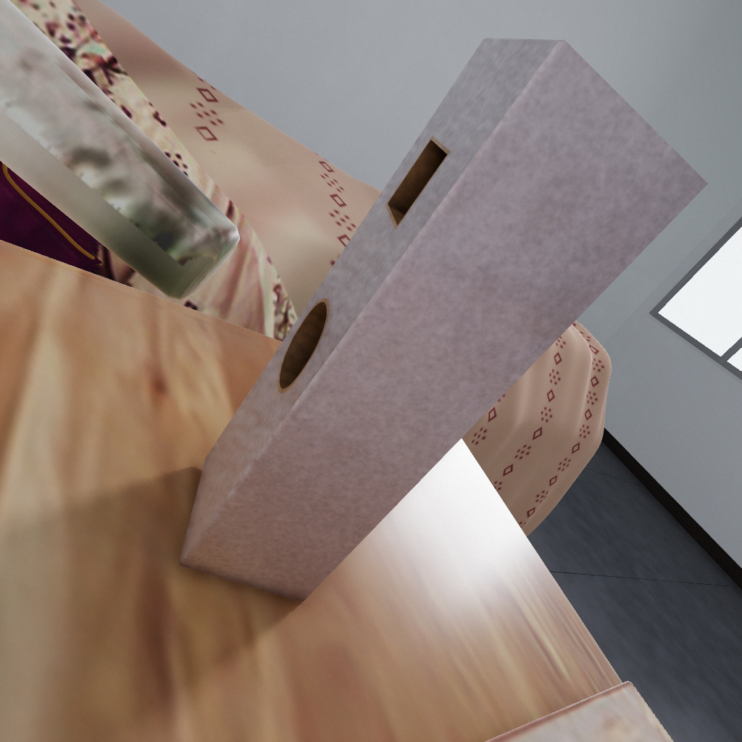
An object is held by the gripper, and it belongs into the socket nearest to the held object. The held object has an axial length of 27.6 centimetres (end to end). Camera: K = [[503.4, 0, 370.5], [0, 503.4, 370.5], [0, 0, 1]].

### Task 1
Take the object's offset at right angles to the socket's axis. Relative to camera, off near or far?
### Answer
Near
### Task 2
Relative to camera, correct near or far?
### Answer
Far
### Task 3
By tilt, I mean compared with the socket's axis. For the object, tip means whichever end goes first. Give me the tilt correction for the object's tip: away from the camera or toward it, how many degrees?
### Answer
Away from the camera, 7°
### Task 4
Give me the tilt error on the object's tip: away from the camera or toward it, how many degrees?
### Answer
Toward the camera, 7°
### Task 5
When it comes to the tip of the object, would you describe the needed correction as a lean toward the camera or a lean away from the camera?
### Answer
Away
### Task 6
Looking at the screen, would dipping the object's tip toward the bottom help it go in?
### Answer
No
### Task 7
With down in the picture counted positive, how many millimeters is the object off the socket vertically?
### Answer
-6.1 mm
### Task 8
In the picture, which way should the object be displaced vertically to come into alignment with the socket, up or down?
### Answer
Down
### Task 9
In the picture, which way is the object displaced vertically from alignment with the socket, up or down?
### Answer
Up
